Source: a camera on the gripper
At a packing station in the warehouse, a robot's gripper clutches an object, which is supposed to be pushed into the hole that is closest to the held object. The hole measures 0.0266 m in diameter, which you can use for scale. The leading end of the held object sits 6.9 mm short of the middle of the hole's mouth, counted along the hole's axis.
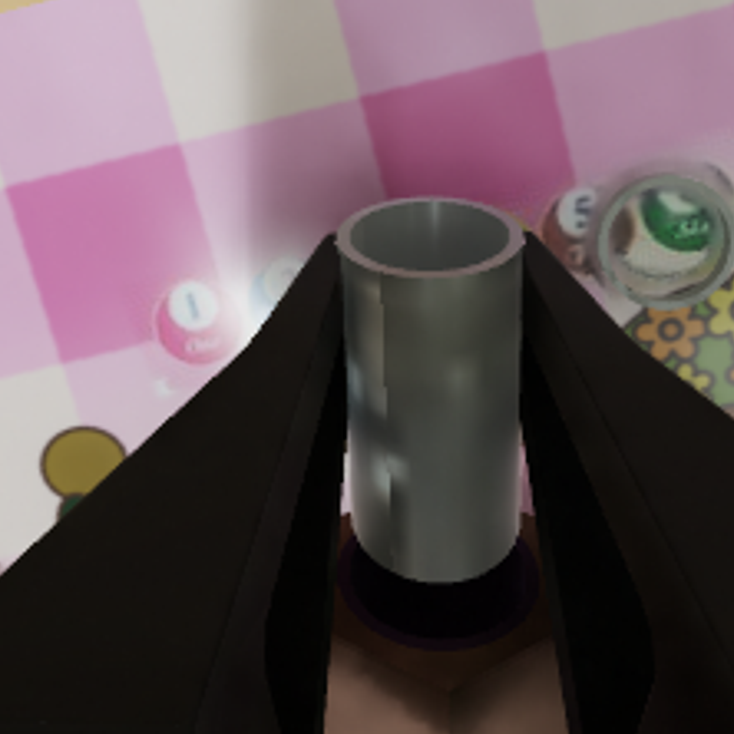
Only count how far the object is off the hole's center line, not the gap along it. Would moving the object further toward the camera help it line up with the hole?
Yes
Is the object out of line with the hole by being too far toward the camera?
No
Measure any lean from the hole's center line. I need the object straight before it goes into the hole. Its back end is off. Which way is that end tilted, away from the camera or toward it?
Toward the camera.
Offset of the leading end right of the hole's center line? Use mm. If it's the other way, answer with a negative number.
-0.1
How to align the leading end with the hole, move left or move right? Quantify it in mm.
Right, 0.1 mm
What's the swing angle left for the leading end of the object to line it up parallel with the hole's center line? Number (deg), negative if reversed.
0.0
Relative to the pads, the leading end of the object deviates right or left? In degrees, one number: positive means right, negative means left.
0.3
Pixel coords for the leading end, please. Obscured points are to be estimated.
(435, 510)
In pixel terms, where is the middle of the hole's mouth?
(437, 567)
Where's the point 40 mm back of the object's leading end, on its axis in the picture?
(430, 277)
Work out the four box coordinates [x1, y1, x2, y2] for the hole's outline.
[350, 509, 526, 639]
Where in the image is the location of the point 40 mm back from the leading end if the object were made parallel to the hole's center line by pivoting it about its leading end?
(429, 262)
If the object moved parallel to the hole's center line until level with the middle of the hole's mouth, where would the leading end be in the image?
(435, 551)
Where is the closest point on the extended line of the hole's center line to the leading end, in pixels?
(436, 525)
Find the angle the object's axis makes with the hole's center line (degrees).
7.9°
